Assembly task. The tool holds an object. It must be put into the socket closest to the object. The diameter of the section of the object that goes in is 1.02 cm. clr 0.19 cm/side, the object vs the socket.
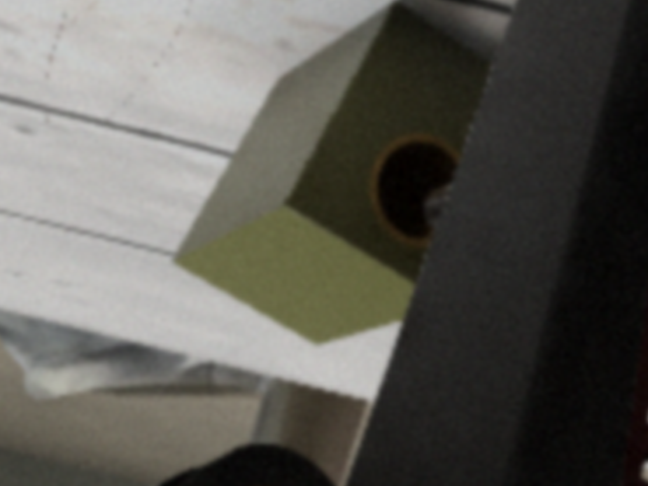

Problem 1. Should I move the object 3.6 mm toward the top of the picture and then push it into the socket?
Not yet. Swing the object's rear end 3.1° nearer to the camera, pivoting on its leading end. Then make that move, and push it straight in.

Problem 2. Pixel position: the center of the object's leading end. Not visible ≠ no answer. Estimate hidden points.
(439, 210)

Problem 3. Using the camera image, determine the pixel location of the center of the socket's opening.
(422, 189)

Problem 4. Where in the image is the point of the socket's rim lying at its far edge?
(462, 173)

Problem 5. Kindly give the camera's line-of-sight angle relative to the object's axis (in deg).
32.0

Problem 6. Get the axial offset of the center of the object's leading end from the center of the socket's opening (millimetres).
4.6

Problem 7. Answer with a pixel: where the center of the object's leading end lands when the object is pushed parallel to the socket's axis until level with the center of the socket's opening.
(424, 216)

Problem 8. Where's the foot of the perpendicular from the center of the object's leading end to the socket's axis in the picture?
(437, 183)
